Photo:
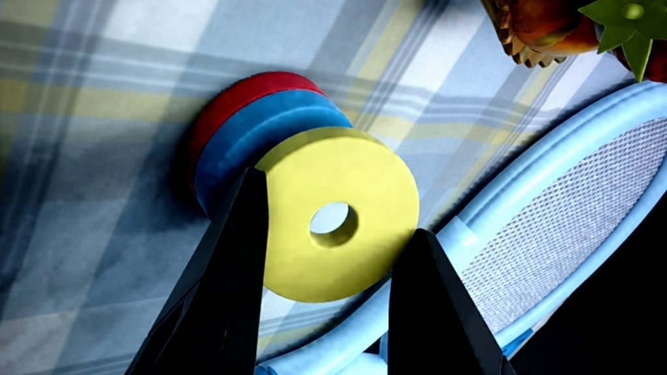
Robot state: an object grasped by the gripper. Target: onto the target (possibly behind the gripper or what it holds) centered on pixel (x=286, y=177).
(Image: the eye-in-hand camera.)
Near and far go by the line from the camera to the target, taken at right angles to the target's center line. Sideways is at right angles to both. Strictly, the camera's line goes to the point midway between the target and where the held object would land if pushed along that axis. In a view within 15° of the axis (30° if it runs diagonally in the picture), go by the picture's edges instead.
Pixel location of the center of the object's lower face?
(324, 210)
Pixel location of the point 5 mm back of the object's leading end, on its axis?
(330, 220)
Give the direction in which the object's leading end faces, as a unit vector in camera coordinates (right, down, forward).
[-0.31, -0.41, 0.86]
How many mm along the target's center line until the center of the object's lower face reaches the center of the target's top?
14.8 mm
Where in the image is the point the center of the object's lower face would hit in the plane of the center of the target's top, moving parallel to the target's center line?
(294, 172)
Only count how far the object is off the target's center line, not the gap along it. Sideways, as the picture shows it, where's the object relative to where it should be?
Too far right
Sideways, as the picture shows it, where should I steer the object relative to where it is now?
Further left
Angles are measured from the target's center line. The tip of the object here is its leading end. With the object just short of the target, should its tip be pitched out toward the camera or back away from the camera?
Out toward the camera
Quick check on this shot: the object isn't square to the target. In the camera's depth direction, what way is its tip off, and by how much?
Away from the camera, 26°
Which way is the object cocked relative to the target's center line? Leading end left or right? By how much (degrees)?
3° right
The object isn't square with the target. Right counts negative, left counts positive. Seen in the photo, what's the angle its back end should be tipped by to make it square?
-3°
